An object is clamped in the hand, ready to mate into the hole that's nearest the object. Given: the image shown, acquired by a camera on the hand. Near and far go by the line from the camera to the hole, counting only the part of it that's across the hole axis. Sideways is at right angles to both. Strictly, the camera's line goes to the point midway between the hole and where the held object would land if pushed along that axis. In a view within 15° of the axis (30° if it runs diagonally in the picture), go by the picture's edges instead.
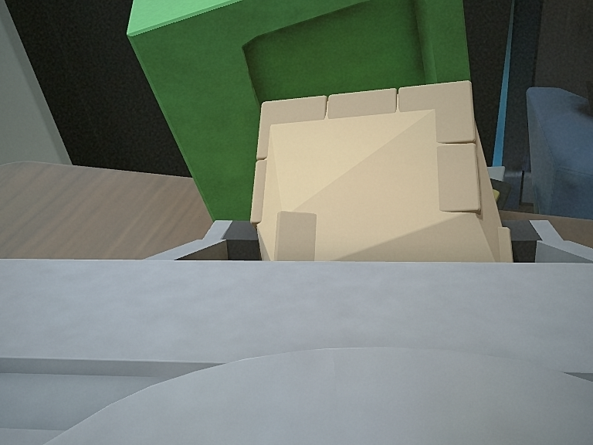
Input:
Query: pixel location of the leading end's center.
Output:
(375, 146)
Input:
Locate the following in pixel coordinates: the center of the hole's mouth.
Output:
(349, 98)
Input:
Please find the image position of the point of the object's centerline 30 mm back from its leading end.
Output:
(375, 238)
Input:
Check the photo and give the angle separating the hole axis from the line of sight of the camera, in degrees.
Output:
29.0°
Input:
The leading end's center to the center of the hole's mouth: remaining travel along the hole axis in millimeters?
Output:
29 mm
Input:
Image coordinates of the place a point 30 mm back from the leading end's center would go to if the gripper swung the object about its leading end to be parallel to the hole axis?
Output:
(403, 204)
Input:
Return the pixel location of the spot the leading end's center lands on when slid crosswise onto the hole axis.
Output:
(369, 142)
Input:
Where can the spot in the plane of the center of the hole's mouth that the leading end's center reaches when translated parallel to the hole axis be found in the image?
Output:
(354, 101)
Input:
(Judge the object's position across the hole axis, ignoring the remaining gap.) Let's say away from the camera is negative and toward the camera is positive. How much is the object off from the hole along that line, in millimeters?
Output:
-2 mm
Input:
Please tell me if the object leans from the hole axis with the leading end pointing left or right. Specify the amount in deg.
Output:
right, 21.5°
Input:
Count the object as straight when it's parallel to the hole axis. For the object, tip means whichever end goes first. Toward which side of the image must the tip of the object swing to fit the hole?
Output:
Left
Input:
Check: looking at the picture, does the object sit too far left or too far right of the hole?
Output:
Too far right
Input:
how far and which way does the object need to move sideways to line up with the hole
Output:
1 mm left
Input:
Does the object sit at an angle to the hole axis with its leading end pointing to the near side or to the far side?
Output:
near side
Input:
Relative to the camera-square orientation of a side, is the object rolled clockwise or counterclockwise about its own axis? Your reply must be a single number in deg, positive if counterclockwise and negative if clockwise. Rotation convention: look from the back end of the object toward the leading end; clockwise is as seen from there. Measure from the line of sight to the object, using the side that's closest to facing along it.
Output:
+7.7
